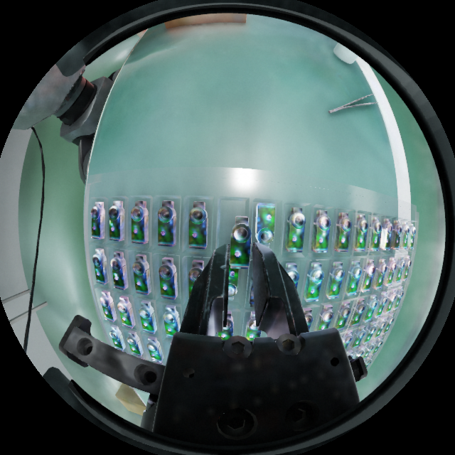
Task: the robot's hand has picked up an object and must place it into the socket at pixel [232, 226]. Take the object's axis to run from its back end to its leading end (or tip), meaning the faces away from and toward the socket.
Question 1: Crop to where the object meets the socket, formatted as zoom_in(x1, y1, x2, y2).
zoom_in(180, 170, 310, 300)
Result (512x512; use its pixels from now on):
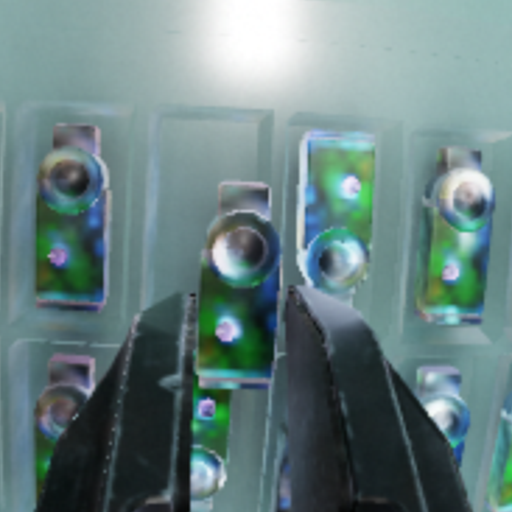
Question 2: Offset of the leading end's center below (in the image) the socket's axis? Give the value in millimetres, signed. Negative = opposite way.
9
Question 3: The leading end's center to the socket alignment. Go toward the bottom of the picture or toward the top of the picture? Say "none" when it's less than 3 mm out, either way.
up
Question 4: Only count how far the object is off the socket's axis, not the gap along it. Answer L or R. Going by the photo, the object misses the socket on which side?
R
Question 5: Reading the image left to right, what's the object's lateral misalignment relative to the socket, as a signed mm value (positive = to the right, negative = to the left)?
+5 mm
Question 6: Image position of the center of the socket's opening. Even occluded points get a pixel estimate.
[206, 223]
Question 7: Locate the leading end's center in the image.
[238, 279]
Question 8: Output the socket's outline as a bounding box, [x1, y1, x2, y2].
[139, 103, 274, 341]
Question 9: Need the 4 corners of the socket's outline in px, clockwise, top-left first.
[150, 103], [274, 110], [260, 341], [139, 335]
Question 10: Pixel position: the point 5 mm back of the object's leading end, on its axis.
[239, 286]
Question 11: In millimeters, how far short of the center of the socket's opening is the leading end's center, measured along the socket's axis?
Can't tell exactly when looking along the axis: about 0 to 12 mm. A look from the side would settle it.
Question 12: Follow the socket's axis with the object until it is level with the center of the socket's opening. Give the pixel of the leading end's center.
[236, 275]
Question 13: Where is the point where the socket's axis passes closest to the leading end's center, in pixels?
[207, 225]
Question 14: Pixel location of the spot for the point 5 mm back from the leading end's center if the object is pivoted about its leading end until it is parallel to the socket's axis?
[240, 284]
